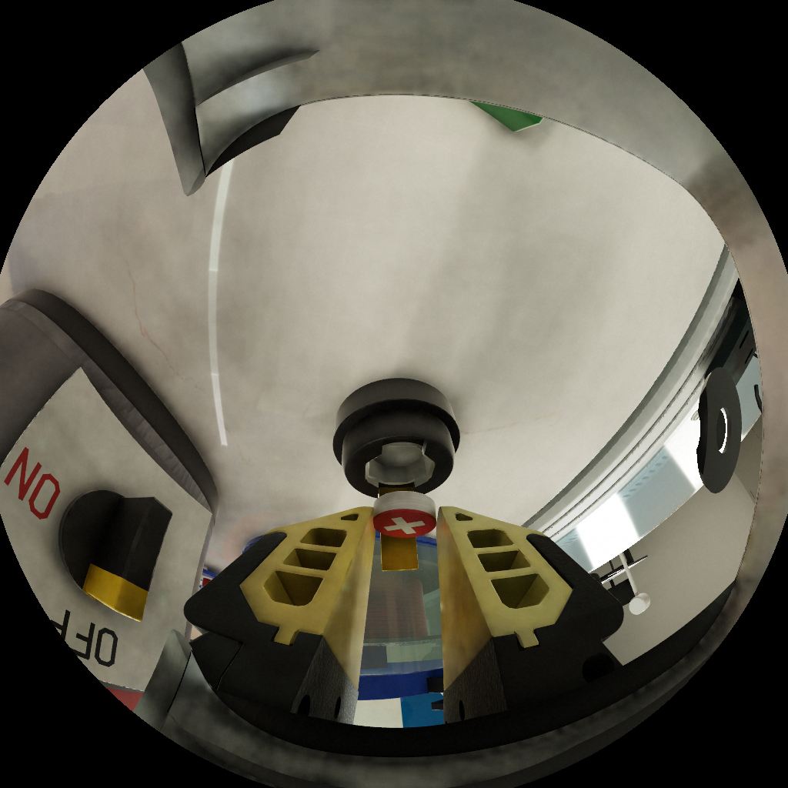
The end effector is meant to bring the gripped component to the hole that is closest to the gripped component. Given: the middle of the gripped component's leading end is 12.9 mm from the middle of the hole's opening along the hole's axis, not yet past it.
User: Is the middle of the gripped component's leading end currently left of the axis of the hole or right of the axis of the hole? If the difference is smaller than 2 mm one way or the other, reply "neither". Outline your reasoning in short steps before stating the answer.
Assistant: Leading end at (404, 506), hole at (400, 469)
Gap along the axis ≈ 12.9 mm
Pushed straight in, it lands at (401, 477)
Its miss has a component of 0.2 px right
Scale that way ≈ 2.65 px/mm
Offset = 0.2 / 2.65 = 0.1 mm
Answer: neither
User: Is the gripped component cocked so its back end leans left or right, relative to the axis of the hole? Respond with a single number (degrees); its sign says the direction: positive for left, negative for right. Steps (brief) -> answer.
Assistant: Leading end at (404, 506)
10 mm back along its center line: (404, 531)
If it were straight, that would be at (407, 531)
The difference has a component of 3.1 px left
At about 2.98 px/mm, that's 3.1 / 2.98 = 1.0 mm
Its back end leans asin(1.0 / 10) = 6° that way, so its leading end points right
Answer: 6
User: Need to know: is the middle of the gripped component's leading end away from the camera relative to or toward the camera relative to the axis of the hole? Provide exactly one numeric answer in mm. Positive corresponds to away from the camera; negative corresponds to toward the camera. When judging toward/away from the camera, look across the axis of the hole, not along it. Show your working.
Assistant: Leading end at (404, 506), hole at (400, 469)
Gap along the axis ≈ 12.9 mm
Pushed straight in, it lands at (401, 477)
Its miss has a component of 7.5 px away from the camera
Scale that way ≈ 1.52 px/mm
Offset = 7.5 / 1.52 = 4.9 mm
Answer: 4.9
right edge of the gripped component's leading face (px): (435, 505)
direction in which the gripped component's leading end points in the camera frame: [0.03, -0.62, 0.78]
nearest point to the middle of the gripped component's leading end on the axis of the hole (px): (403, 499)
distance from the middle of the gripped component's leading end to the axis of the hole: 4.9 mm
